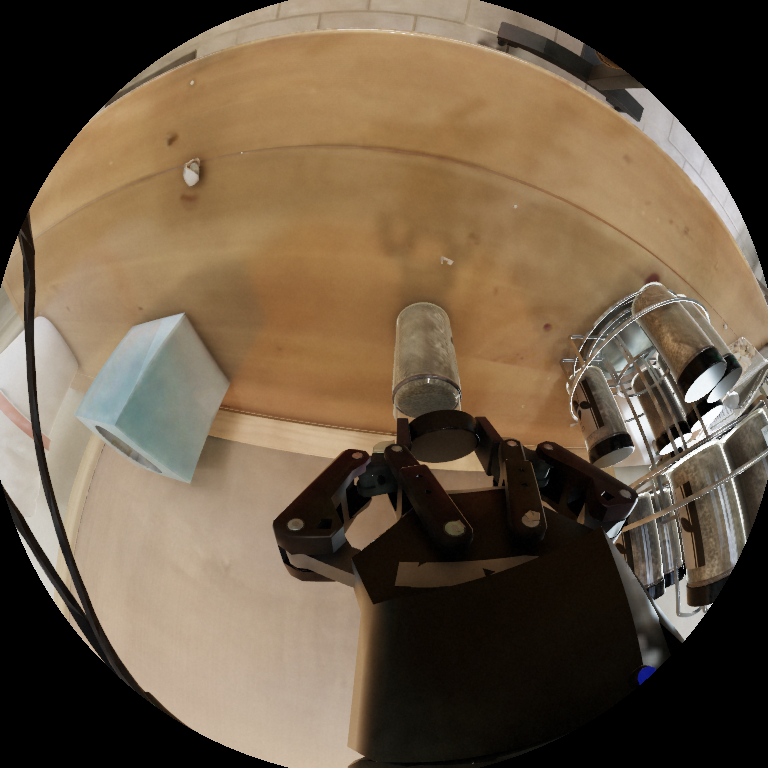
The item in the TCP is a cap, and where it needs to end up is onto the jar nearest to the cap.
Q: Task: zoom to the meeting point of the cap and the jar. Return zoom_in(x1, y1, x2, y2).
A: zoom_in(380, 340, 550, 510)
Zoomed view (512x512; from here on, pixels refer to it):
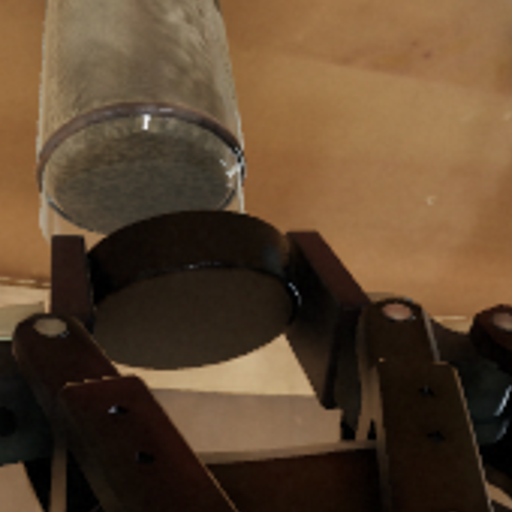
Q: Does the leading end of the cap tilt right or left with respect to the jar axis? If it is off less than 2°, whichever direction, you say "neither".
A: left
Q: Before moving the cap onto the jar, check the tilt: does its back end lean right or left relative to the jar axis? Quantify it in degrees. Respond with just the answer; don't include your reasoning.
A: right, 4°
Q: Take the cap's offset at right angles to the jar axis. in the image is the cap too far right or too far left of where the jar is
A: too far right
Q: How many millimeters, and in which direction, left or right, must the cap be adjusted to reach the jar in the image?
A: 7.9 mm, left
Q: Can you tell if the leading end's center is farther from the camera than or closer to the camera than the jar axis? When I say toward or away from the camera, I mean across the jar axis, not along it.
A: farther
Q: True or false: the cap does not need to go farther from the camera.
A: True
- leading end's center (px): [183, 271]
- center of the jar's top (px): [142, 225]
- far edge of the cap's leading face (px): [183, 321]
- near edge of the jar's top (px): [137, 161]
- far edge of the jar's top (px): [146, 276]
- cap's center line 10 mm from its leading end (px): [189, 314]
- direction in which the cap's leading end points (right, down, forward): [0.00, -0.76, 0.66]
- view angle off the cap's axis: 60°
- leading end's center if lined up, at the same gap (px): [143, 240]
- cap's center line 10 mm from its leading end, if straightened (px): [186, 314]
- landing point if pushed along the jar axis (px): [183, 257]
